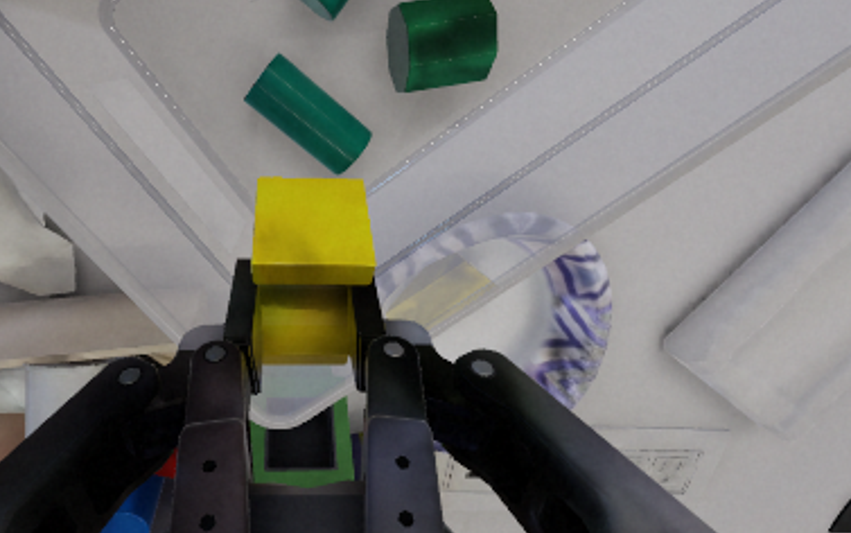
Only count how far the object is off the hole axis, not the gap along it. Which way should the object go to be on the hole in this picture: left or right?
right
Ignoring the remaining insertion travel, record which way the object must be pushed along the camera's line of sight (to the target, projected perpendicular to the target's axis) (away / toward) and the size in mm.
Toward, 9 mm
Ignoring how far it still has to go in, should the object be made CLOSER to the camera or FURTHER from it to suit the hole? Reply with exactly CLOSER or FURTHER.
CLOSER
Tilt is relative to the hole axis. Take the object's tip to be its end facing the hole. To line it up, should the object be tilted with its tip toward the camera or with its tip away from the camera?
Tilt it 4° with its tip toward the camera.
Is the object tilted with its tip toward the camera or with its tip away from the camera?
It's tilted 4° with its tip away from the camera.
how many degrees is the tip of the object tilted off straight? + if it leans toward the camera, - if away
-4°
